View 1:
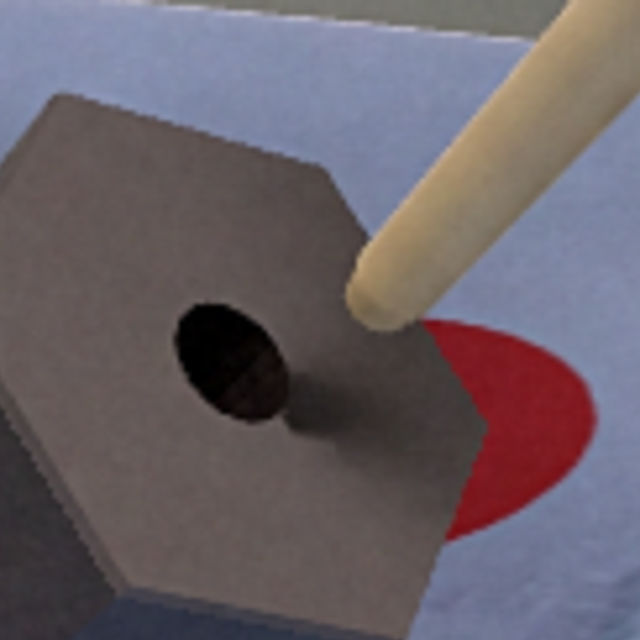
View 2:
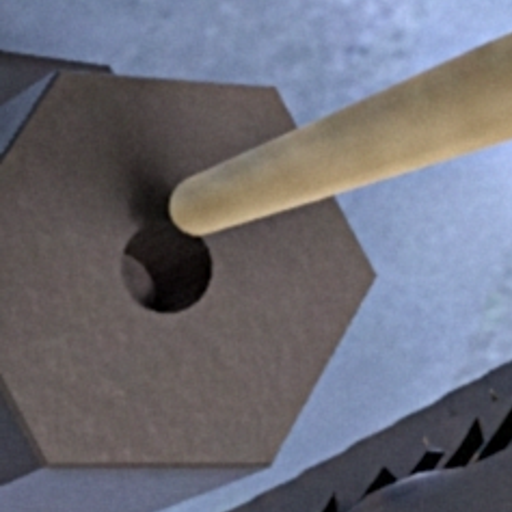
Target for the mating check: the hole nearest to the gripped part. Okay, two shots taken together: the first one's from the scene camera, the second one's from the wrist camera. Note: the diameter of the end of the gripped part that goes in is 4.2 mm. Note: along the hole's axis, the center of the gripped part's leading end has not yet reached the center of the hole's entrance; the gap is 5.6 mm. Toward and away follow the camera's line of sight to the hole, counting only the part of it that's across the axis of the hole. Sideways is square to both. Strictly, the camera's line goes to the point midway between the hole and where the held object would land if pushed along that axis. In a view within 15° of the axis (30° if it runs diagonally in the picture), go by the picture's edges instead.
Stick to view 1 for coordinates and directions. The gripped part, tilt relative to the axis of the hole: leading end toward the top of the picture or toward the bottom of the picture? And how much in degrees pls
Down, 5 degrees
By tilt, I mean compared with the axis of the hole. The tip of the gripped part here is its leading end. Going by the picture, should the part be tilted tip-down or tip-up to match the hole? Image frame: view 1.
tip-up
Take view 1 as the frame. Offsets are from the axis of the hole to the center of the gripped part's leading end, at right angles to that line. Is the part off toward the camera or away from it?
away
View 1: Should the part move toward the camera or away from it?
toward
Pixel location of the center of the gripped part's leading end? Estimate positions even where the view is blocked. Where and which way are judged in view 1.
(372, 307)
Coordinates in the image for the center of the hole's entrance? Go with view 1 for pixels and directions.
(232, 362)
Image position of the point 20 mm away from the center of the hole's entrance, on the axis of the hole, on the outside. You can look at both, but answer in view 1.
(601, 3)
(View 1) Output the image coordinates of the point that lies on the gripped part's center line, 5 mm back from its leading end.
(455, 215)
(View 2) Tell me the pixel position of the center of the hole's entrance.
(167, 267)
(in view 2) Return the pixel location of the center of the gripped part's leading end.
(191, 208)
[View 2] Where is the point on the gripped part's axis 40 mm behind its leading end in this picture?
(433, 116)
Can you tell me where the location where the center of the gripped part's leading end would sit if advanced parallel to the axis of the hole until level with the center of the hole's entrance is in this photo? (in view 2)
(158, 226)
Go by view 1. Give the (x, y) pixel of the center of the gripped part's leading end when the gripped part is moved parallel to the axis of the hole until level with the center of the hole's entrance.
(283, 389)
